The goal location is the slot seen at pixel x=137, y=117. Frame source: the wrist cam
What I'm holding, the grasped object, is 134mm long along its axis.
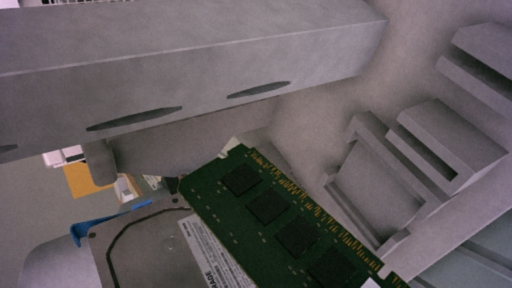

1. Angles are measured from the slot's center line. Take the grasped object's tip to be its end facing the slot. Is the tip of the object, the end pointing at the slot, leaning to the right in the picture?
No
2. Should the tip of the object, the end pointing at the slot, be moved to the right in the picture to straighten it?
Yes
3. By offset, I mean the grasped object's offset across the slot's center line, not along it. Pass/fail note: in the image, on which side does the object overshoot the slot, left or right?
Right
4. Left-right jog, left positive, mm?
14.4 mm
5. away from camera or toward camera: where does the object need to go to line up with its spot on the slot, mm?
toward camera, 11.7 mm
